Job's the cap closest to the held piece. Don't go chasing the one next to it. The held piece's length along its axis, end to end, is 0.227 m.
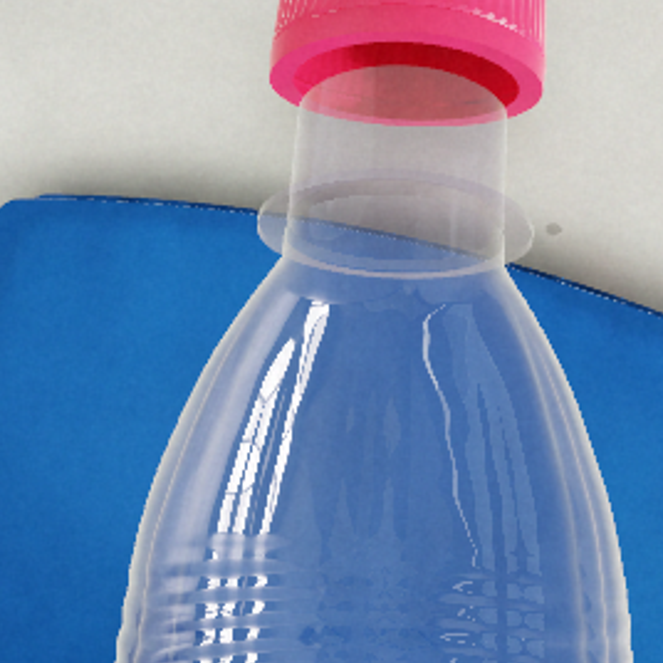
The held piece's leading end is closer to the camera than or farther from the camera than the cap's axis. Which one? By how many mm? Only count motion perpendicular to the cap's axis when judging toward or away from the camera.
5 mm farther
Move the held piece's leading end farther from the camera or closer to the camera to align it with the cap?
closer
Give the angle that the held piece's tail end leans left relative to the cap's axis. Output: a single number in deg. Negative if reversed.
0
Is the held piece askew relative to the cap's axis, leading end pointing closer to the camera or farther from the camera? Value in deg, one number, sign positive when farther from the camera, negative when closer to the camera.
11
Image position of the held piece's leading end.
(402, 118)
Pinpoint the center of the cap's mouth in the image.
(405, 85)
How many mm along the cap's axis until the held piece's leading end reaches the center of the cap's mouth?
3 mm
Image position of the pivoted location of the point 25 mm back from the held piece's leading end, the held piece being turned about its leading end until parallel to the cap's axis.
(389, 299)
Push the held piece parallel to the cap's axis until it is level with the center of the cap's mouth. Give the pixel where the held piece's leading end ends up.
(404, 98)
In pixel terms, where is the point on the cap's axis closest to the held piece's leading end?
(404, 105)
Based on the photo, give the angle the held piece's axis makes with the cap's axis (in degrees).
11
